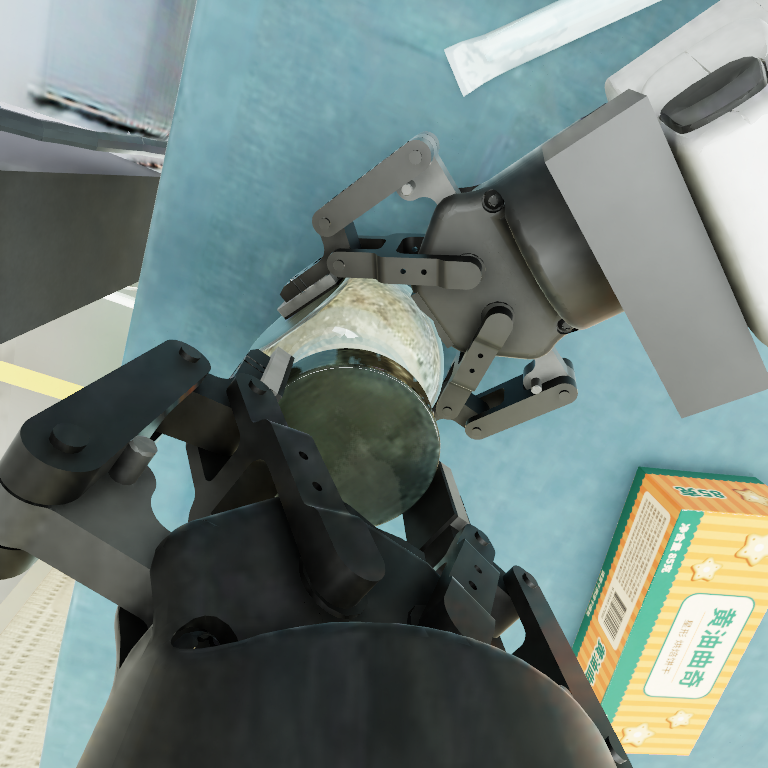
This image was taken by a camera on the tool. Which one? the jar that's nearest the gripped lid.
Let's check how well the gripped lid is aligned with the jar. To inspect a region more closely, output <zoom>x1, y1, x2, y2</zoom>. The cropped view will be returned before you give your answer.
<zoom>240, 330, 500, 590</zoom>
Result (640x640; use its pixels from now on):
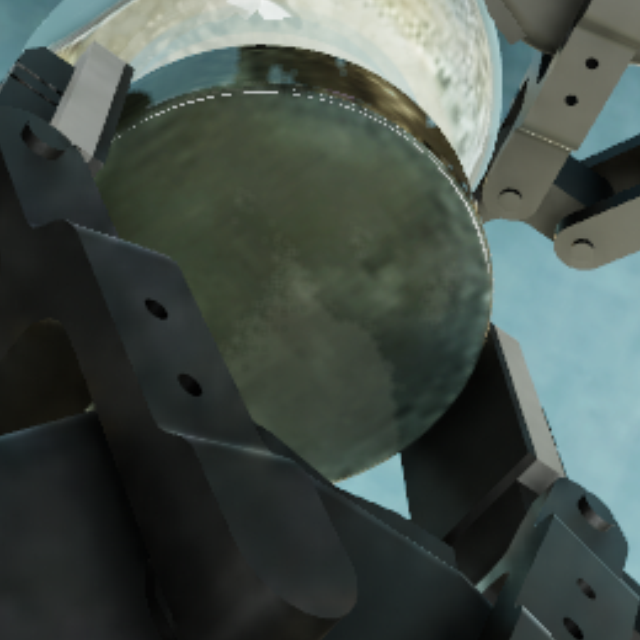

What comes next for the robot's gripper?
Move the gripped lid 2.9 mm farther from the camera. Then guide it straight on.
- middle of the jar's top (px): [262, 202]
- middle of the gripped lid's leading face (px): [263, 248]
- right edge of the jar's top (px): [440, 206]
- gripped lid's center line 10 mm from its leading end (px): [263, 280]
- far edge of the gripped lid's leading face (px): [259, 429]
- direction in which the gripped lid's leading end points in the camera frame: [-0.06, -0.37, 0.93]
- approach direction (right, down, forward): [-0.06, -0.37, 0.93]
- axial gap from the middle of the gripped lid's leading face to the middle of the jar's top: 22.8 mm
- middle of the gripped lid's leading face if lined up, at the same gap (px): [261, 265]
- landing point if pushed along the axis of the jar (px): [264, 187]
